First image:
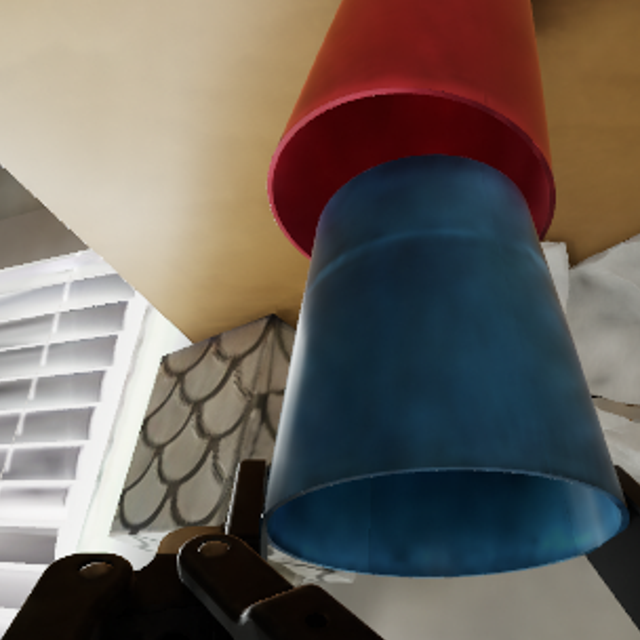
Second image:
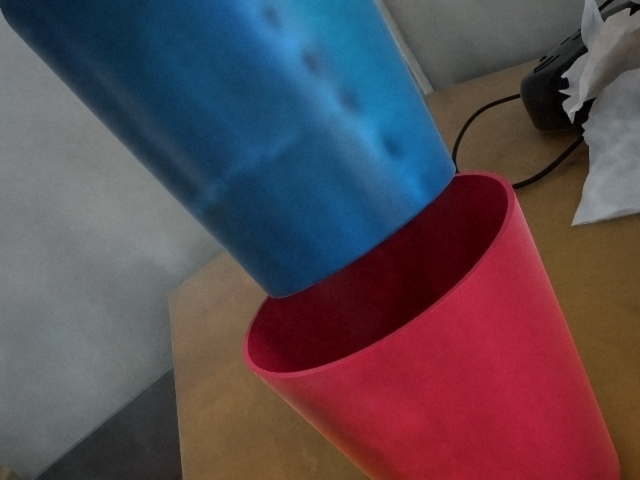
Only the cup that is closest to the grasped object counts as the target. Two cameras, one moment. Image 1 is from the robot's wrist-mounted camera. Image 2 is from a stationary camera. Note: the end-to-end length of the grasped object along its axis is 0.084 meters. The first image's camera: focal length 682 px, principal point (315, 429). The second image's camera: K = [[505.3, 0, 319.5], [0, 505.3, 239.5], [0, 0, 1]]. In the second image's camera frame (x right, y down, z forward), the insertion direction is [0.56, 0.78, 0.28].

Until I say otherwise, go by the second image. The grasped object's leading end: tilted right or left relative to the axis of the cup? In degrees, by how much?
0°
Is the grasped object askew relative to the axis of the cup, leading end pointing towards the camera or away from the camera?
towards
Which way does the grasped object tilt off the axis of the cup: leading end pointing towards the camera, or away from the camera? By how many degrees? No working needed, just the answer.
towards, 9°
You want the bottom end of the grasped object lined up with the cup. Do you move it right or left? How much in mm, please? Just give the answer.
left, 3.1 mm
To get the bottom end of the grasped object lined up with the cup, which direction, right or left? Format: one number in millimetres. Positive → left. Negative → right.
3.1
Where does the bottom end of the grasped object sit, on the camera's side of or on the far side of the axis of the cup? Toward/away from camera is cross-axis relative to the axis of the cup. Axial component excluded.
far side
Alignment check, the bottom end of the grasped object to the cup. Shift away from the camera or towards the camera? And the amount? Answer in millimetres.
towards, 4.4 mm
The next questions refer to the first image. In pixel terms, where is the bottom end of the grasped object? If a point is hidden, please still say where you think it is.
(420, 236)
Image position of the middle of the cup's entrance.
(406, 210)
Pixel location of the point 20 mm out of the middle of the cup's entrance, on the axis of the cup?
(397, 270)
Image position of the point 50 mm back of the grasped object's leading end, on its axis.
(429, 399)
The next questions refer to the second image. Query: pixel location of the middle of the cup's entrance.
(366, 261)
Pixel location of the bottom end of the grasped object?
(360, 231)
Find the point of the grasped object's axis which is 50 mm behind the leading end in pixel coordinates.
(243, 65)
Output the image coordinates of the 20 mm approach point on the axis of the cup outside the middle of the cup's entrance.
(321, 198)
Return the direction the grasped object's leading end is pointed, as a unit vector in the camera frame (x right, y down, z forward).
[0.58, 0.81, 0.13]
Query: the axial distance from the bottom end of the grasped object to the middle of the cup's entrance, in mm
6.2 mm
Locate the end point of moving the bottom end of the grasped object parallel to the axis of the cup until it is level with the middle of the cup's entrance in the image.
(373, 249)
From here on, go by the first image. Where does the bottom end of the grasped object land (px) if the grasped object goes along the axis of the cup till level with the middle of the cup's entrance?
(423, 218)
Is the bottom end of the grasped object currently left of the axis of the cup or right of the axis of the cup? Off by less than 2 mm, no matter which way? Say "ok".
right
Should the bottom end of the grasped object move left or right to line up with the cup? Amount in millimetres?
left, 4.9 mm
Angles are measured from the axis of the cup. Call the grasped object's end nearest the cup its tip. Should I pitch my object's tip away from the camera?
No.
